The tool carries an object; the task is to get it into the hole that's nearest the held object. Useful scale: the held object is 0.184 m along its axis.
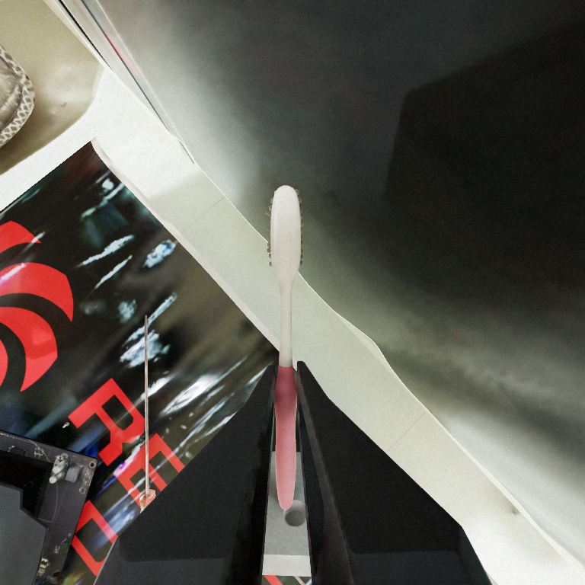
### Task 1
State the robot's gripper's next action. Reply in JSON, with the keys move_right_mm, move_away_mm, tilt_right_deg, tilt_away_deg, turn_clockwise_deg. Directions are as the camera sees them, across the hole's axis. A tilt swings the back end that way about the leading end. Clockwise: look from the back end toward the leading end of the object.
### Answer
{"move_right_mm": 5.9, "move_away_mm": -1.4, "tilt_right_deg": -1, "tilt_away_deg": 1, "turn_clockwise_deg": 0}
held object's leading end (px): (285, 507)
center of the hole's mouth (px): (295, 512)
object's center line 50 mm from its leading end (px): (285, 453)
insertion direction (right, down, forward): [0.00, 0.94, 0.33]
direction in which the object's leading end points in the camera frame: [-0.01, 0.94, 0.35]
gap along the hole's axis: 2.4 mm
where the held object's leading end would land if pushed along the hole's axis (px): (285, 510)
